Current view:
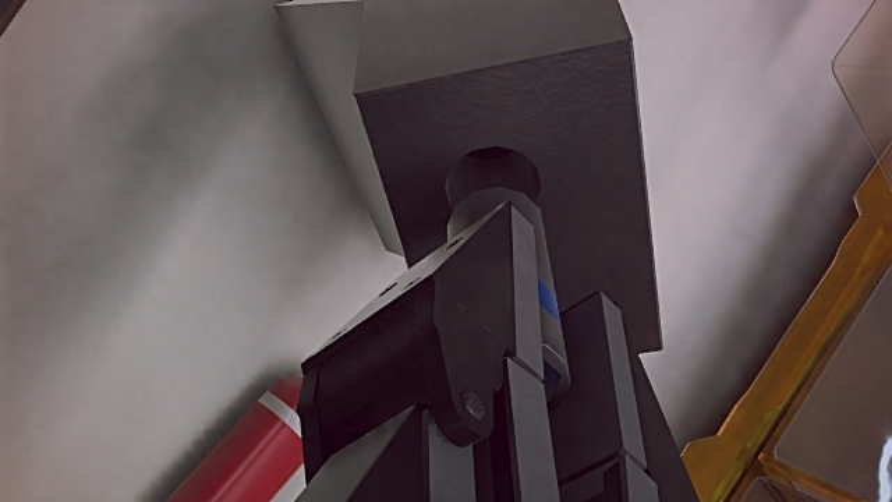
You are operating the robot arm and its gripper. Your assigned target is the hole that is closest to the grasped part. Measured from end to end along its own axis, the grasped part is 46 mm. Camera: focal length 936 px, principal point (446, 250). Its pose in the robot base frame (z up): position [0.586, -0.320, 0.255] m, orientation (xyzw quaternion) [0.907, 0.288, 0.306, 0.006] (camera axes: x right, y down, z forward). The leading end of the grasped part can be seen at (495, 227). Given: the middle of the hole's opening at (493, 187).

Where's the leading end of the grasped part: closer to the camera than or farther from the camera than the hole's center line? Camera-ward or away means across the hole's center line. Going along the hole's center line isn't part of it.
farther
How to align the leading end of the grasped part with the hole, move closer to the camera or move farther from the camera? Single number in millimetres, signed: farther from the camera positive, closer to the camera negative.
-0.9
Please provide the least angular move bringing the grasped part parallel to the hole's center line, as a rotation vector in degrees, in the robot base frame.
[2, 2, 2]
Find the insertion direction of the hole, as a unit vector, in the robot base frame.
[0.10, 0.64, -0.76]
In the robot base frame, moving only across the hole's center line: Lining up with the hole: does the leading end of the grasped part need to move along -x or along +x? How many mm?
-x, 0.6 mm
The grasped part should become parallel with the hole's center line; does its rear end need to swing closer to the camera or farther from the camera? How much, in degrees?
farther, 3°
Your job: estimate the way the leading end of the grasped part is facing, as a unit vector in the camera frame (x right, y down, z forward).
[-0.01, -0.58, 0.82]
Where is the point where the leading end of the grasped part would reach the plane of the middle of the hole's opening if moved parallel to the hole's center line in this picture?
(492, 190)
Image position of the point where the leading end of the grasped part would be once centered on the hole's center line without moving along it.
(496, 223)
